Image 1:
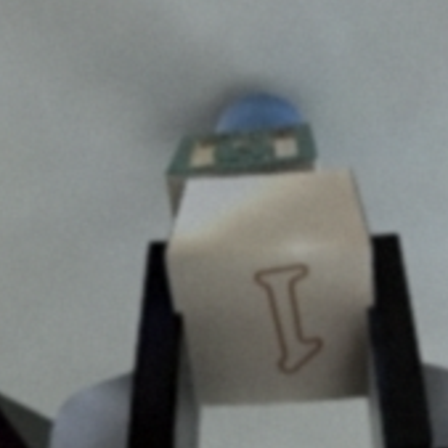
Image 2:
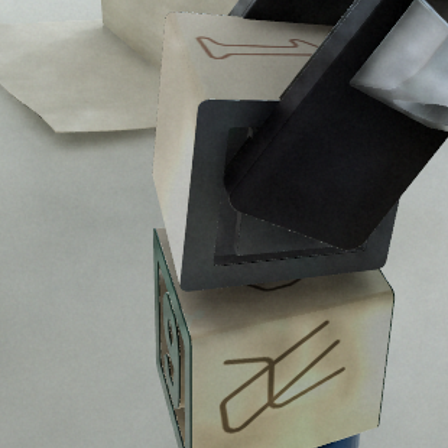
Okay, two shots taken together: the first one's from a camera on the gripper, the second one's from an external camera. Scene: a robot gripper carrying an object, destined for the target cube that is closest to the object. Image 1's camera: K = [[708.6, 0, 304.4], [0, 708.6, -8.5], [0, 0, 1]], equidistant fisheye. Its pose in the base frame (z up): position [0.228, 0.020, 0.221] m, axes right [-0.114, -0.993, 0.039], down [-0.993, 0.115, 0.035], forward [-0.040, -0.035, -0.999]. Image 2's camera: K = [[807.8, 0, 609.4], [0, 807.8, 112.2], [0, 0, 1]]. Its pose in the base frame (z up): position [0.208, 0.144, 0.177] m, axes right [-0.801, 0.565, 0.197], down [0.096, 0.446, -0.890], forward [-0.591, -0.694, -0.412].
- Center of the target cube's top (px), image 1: (250, 239)
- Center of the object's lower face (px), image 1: (275, 244)
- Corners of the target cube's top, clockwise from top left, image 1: (163, 173), (318, 157), (334, 298), (188, 313)
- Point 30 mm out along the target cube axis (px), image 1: (244, 309)
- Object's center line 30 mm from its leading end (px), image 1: (272, 334)
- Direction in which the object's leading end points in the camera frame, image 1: [-0.02, -0.13, 0.99]
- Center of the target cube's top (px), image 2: (273, 258)
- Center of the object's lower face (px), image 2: (266, 223)
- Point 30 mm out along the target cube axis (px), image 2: (278, 92)
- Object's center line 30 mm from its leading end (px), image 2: (292, 59)
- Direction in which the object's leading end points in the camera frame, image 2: [-0.29, 0.88, 0.37]
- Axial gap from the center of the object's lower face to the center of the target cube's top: 3.6 mm
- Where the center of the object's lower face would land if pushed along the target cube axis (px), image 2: (266, 241)
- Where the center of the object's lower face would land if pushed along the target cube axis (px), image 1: (275, 237)
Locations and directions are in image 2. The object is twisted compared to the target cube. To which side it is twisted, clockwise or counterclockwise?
Clockwise
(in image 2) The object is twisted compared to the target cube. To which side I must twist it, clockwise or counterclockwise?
Counterclockwise
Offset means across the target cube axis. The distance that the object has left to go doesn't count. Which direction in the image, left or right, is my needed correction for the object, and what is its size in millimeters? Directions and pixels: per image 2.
Right, 1.1 mm
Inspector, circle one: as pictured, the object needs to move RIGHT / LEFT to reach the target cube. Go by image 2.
Right
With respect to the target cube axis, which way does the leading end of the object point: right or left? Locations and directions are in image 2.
Left
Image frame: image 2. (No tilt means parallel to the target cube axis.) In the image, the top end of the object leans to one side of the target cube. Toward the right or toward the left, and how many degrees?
Toward the right, 6°
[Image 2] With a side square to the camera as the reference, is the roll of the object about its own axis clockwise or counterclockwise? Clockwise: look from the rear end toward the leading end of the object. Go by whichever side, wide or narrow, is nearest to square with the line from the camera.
Counterclockwise
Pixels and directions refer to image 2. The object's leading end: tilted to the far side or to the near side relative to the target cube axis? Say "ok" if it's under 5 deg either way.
ok
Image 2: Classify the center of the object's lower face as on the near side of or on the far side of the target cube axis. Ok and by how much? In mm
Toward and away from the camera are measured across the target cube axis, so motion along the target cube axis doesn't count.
Far side, 4.7 mm
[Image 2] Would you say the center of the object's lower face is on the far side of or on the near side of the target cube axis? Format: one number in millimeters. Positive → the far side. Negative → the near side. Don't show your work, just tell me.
4.7
